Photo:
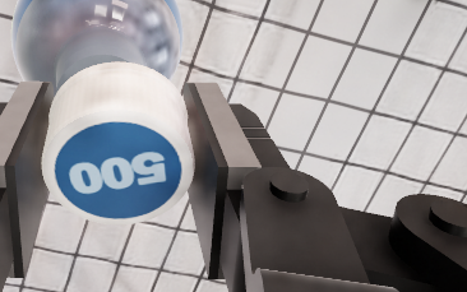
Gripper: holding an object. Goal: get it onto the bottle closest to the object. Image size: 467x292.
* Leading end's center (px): (118,121)
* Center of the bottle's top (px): (102,98)
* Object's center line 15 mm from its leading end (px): (118,166)
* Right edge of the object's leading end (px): (187,117)
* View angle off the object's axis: 36°
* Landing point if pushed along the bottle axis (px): (113,88)
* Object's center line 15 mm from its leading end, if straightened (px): (123,158)
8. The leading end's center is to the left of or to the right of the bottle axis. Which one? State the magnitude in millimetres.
Right, 3 mm
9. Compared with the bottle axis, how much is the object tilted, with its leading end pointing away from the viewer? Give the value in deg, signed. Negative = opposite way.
-7
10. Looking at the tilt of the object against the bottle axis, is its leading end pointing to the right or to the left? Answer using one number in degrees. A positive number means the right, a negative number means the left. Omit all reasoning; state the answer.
+4
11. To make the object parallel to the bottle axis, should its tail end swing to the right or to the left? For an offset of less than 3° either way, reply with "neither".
Right
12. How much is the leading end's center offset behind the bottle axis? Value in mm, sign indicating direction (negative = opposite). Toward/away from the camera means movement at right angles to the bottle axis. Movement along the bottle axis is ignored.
-3
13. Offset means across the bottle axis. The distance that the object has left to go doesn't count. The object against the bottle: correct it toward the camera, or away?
away
